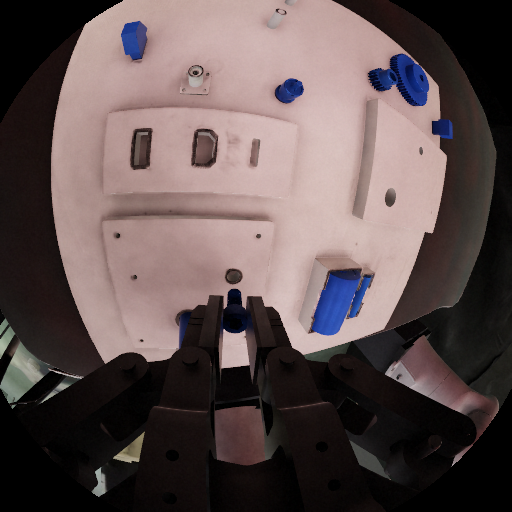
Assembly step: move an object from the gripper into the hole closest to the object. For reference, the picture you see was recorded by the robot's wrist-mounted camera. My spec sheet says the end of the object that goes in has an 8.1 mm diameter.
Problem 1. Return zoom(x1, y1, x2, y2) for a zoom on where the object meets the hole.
zoom(190, 250, 290, 350)
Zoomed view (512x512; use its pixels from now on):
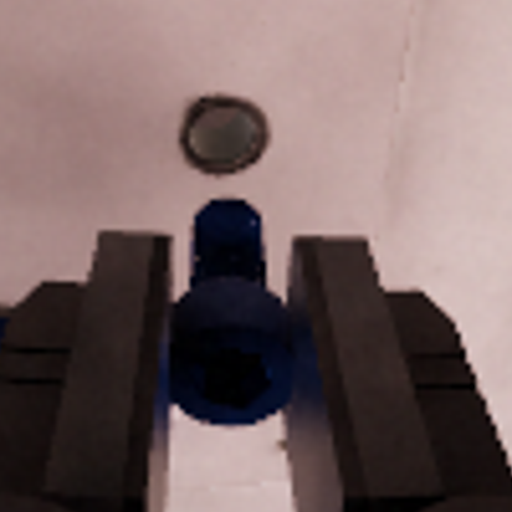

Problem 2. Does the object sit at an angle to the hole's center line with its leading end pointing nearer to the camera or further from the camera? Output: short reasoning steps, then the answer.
Leading end at (227, 225)
20 mm back along its center line: (229, 328)
If it were straight, that would be at (263, 337)
The difference has a component of 17.1 px nearer to the camera
At about 7.41 px/mm, that's 17.1 / 7.41 = 2.3 mm
Its tail end leans asin(2.3 / 20) = 7° that way, so its leading end points further from the camera
=> further

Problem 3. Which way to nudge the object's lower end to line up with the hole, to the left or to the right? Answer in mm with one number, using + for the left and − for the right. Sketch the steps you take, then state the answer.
Leading end at (227, 225), hole at (222, 136)
Gap along the axis ≈ 20.3 mm
Pushed straight in, it lands at (200, 138)
Its miss has a component of 22.3 px to the left
Scale that way ≈ 7.53 px/mm
Offset = 22.3 / 7.53 = 3.0 mm
=> -3.0

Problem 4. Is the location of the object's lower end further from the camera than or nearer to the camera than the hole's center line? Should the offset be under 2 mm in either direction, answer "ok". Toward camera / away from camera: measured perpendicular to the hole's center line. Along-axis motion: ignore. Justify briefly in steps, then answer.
Leading end at (227, 225), hole at (222, 136)
Gap along the axis ≈ 20.3 mm
Pushed straight in, it lands at (200, 138)
Its miss has a component of 4.4 px nearer to the camera
Scale that way ≈ 6.45 px/mm
Offset = 4.4 / 6.45 = 0.7 mm
=> ok

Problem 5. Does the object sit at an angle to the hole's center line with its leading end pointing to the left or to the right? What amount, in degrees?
right, 8 degrees

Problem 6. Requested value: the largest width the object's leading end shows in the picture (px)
71 px

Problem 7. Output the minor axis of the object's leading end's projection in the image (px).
60 px

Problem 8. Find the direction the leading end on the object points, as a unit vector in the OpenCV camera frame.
[-0.11, -0.34, 0.93]

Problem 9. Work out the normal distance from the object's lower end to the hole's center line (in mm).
3.0 mm
